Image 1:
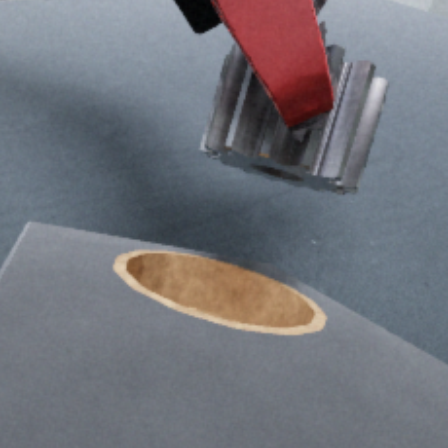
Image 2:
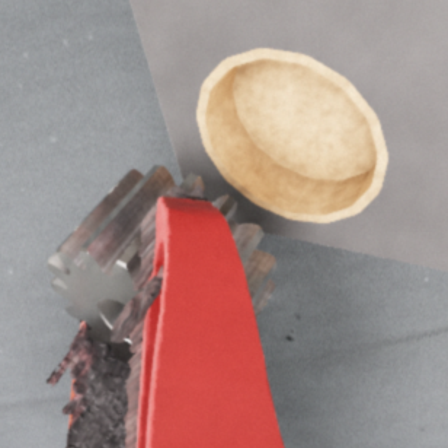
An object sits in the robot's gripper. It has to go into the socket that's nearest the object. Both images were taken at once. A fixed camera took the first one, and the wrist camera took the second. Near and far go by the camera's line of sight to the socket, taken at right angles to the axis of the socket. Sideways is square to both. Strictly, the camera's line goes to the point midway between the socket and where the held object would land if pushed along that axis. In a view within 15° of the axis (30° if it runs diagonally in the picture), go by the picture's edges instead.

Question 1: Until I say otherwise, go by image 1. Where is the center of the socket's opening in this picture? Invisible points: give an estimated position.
[221, 282]

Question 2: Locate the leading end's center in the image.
[276, 173]

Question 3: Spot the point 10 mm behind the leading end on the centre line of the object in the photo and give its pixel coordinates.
[286, 136]

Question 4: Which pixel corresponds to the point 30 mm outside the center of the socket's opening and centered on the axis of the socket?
[255, 158]

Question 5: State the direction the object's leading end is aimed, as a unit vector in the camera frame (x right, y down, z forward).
[-0.28, 0.96, 0.04]

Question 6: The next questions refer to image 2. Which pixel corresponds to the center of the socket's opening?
[287, 142]

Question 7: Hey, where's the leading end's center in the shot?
[192, 240]

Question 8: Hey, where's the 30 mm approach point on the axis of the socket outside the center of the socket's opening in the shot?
[230, 223]

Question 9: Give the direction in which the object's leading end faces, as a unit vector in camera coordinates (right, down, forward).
[0.49, -0.68, 0.54]

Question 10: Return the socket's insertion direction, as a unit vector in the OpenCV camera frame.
[0.47, -0.67, 0.57]

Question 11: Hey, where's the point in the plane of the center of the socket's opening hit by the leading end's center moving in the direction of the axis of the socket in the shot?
[249, 165]

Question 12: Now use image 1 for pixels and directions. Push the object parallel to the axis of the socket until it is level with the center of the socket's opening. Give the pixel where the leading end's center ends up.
[246, 276]

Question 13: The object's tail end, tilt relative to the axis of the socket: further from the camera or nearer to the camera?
Further

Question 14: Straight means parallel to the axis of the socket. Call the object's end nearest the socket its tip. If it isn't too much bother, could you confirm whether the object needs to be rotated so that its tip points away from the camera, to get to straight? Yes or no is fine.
Yes

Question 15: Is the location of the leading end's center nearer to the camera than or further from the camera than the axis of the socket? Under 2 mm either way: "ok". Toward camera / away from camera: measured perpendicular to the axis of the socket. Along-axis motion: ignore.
Further

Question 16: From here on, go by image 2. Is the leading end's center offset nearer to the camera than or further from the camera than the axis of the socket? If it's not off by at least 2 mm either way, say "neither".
Further

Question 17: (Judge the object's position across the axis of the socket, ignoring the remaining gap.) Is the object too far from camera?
Yes
